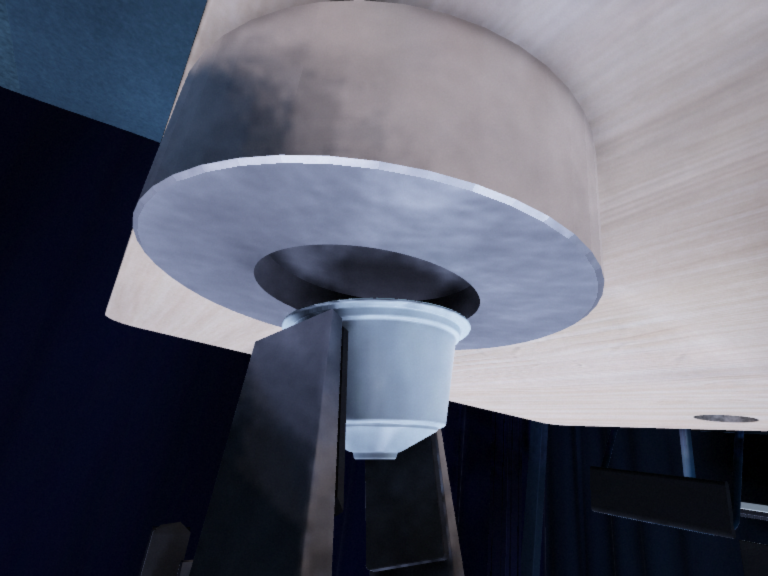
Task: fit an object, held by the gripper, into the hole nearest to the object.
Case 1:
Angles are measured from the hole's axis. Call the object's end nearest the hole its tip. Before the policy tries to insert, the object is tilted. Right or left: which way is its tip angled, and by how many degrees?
Left, 7 degrees

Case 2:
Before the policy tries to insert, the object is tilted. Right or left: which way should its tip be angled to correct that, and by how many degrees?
Right, 7 degrees

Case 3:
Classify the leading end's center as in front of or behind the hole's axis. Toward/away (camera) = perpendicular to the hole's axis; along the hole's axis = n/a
behind

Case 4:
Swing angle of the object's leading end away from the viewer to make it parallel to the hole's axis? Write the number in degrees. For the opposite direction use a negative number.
-1
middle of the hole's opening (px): (366, 296)
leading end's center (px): (376, 326)
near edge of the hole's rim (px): (371, 247)
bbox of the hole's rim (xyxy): [254, 244, 479, 329]
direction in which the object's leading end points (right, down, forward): [0.00, -0.93, 0.37]
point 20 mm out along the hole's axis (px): (355, 370)
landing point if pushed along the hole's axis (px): (378, 313)
